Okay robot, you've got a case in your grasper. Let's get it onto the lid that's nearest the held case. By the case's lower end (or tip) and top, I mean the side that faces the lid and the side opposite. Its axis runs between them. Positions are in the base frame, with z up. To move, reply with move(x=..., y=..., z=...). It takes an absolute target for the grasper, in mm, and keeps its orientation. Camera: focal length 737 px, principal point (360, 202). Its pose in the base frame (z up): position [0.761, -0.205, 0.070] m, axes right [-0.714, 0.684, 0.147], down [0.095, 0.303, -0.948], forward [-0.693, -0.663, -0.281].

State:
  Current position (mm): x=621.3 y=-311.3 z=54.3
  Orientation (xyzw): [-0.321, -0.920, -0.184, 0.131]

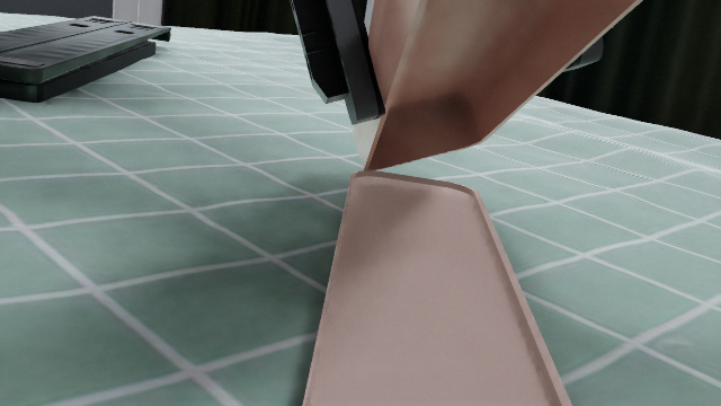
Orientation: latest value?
[-0.321, -0.920, -0.184, 0.131]
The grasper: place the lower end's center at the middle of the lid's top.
move(x=624.7, y=-310.9, z=9.5)
